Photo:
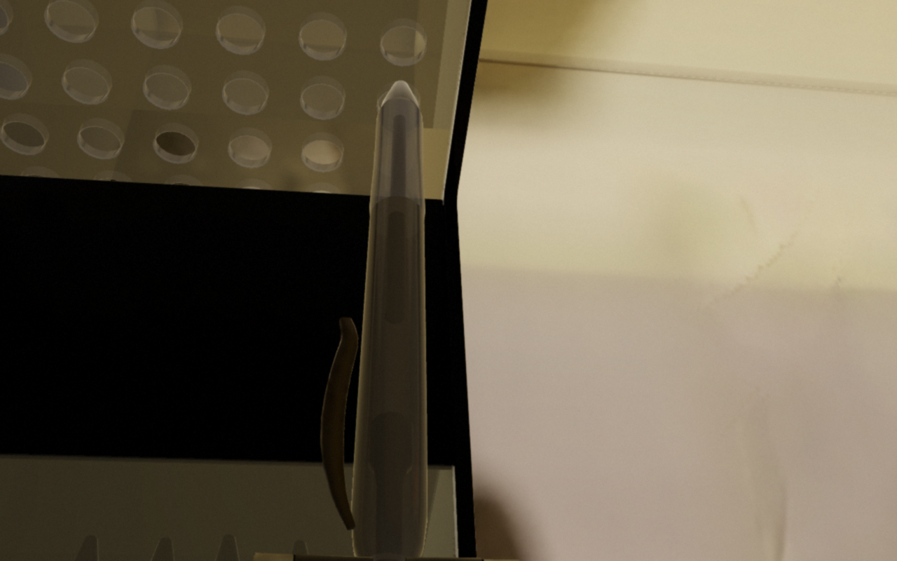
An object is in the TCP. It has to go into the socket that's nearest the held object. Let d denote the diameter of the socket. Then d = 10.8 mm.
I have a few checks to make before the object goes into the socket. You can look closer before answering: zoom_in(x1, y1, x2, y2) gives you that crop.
zoom_in(260, 0, 500, 240)
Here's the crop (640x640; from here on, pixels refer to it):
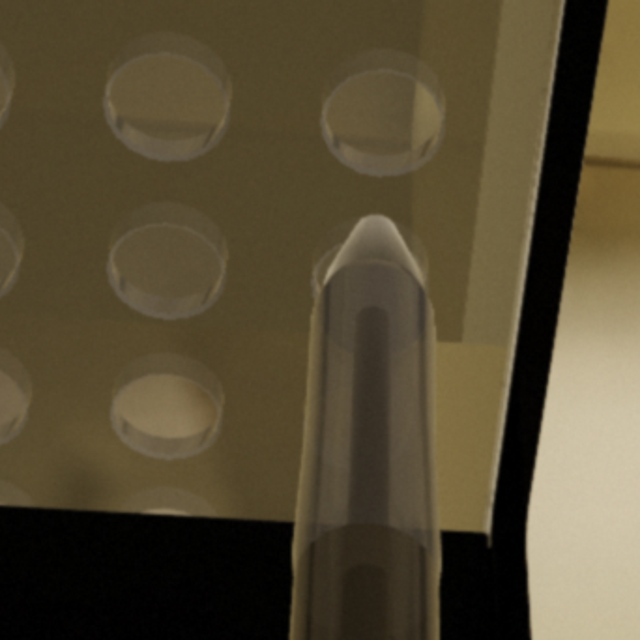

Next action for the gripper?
Tilt the object's back end 10 degrees away from the camera, pivoting on its leading end. Then push it straight in.
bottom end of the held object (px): (375, 228)
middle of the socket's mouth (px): (383, 123)
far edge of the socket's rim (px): (382, 171)
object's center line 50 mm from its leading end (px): (367, 543)
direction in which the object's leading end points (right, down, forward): [-0.03, -0.64, 0.77]
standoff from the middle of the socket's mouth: 16.2 mm
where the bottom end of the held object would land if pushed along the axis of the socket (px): (377, 122)
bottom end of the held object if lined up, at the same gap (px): (382, 229)
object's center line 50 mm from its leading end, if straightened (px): (370, 630)
